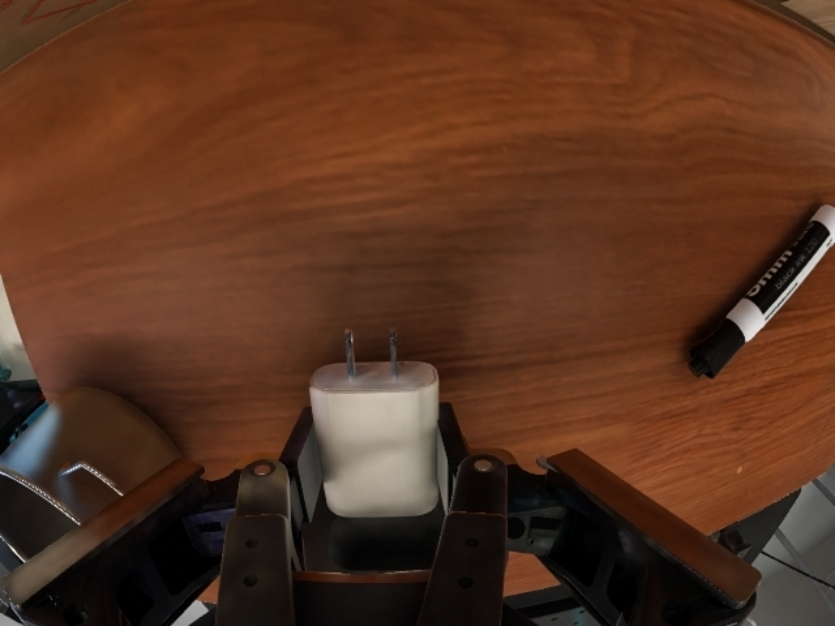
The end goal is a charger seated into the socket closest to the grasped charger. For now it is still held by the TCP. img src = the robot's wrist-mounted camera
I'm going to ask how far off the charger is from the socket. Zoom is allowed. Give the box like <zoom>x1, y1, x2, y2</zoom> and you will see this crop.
<zoom>200, 186, 640, 626</zoom>
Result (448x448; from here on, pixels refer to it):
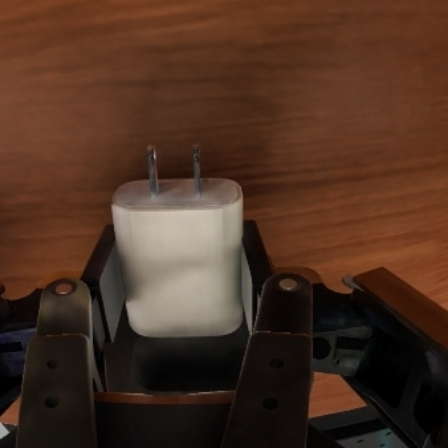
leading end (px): [186, 315]
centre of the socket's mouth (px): [196, 357]
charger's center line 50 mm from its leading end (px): [176, 182]
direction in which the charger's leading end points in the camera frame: [0.02, 0.97, 0.24]
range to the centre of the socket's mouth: 14.1 cm
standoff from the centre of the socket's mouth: 3.6 mm
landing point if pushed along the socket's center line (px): [186, 322]
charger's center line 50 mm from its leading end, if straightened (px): [175, 193]

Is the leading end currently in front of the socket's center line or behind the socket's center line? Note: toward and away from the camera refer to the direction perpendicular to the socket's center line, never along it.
behind

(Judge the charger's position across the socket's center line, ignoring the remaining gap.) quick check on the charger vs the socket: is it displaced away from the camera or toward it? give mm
away from the camera, 16.2 mm

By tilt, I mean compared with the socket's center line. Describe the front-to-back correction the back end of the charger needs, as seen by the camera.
Leaning toward the camera

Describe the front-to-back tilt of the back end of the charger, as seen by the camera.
Leaning away from the camera
